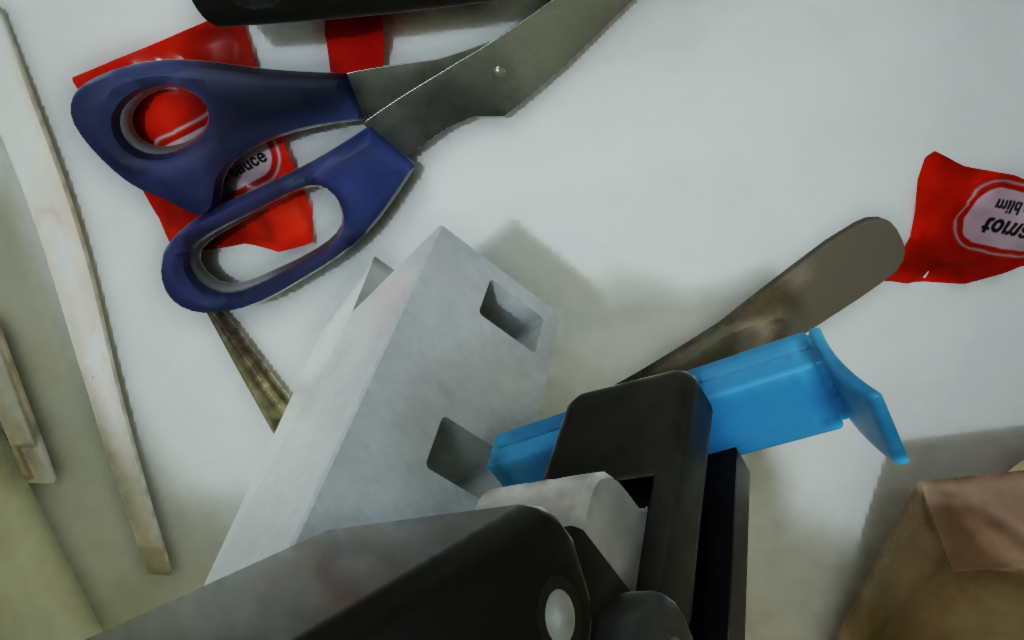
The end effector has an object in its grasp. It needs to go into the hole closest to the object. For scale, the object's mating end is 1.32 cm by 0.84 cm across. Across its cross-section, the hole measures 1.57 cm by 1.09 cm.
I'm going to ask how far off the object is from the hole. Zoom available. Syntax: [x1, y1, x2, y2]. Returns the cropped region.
[260, 210, 690, 640]
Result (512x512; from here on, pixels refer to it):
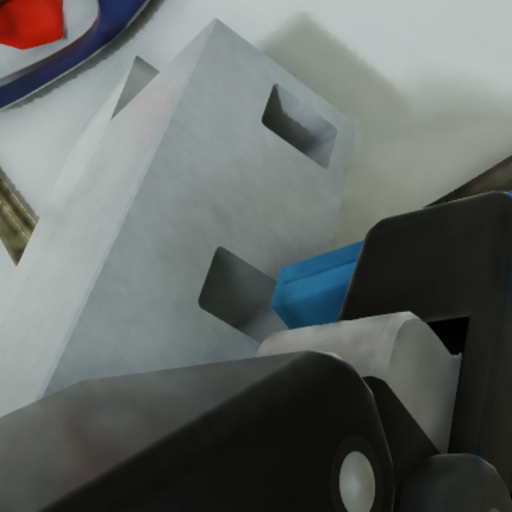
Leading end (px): (297, 314)
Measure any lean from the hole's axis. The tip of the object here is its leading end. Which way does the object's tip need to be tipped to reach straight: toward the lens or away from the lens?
Away from the lens, by 16°.
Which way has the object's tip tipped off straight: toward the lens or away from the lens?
Toward the lens, by 16°.
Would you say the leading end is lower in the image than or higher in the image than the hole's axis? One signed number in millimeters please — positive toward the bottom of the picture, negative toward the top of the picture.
5.2
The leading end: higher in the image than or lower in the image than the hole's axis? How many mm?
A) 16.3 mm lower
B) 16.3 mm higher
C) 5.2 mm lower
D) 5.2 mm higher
C
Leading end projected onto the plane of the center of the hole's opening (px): (285, 319)
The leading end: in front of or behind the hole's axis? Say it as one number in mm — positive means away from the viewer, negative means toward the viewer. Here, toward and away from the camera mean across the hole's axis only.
4.8
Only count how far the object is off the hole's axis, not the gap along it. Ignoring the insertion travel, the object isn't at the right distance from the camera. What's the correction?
Bring it closer to the camera.
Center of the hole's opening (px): (249, 299)
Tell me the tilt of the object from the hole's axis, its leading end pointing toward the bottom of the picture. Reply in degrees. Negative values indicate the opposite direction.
-8
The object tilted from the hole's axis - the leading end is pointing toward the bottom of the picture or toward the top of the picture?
Up
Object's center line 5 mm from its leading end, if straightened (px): (318, 304)
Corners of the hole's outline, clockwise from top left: (217, 243), (296, 293), (281, 355), (196, 305)
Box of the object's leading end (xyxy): [267, 265, 324, 363]
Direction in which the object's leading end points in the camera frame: [-0.83, 0.34, 0.44]
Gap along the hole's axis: 2.9 mm
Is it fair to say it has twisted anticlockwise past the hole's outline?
No
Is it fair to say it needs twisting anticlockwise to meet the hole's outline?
Yes
